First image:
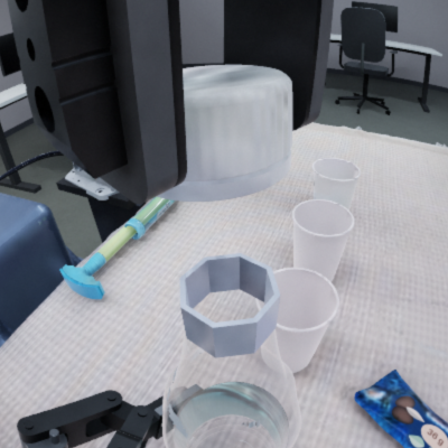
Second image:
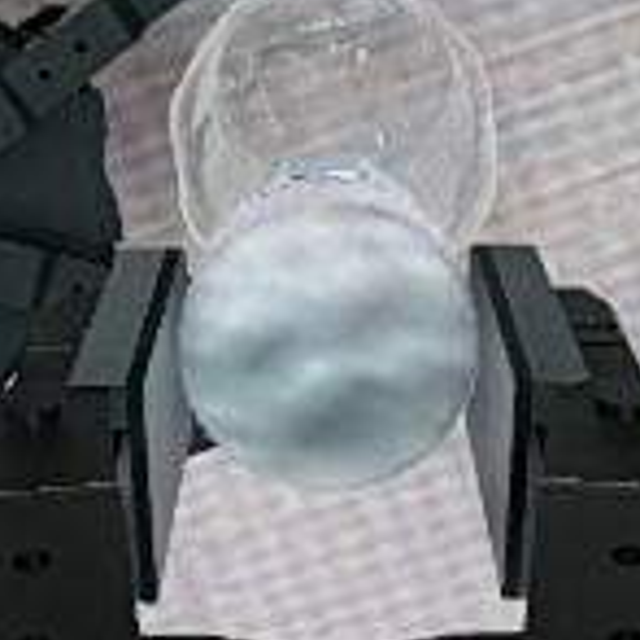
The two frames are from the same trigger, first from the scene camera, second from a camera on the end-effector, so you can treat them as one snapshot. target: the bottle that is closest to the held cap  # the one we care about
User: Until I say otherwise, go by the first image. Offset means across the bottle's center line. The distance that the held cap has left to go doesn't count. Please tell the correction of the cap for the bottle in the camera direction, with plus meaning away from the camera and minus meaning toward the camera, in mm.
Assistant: -2.0 mm
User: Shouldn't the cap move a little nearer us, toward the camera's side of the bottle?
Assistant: Yes
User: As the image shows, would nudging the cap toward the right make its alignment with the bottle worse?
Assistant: No
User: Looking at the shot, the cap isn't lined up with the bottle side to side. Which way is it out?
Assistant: Left
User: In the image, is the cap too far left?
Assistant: Yes
